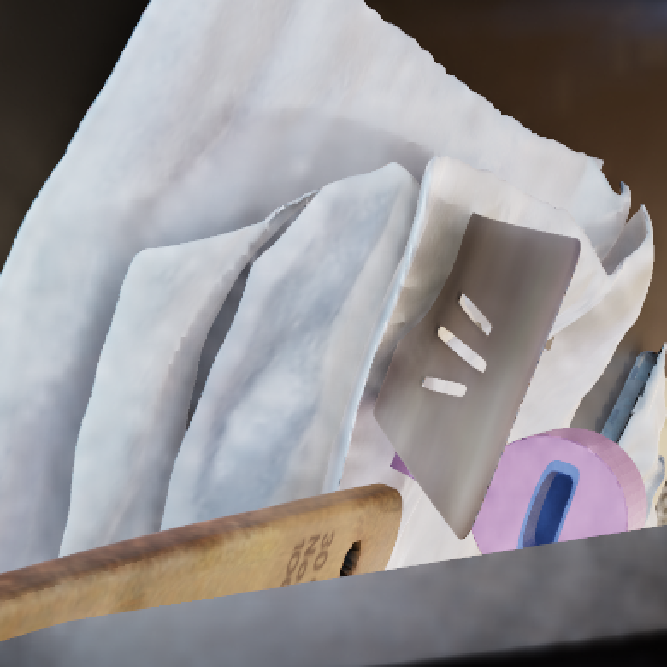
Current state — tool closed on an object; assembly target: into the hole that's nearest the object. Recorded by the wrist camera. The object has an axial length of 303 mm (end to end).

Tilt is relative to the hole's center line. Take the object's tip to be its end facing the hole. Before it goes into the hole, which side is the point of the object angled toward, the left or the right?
It's angled toward the right.
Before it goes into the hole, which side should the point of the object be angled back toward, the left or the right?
It should be angled back toward the left.
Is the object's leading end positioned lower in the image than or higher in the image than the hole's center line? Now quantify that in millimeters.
Higher, 7.8 mm
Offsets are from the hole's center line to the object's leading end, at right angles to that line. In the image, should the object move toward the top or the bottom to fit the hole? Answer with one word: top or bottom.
bottom
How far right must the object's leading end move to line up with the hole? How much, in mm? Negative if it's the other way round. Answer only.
7.0
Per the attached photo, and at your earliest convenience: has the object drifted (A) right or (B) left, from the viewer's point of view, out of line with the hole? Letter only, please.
B
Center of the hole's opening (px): (545, 514)
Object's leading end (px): (378, 539)
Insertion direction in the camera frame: [0.42, 0.00, 0.91]
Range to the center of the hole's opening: 33.7 cm
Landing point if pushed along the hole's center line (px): (518, 482)
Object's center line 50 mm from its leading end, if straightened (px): (261, 586)
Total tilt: 2 degrees
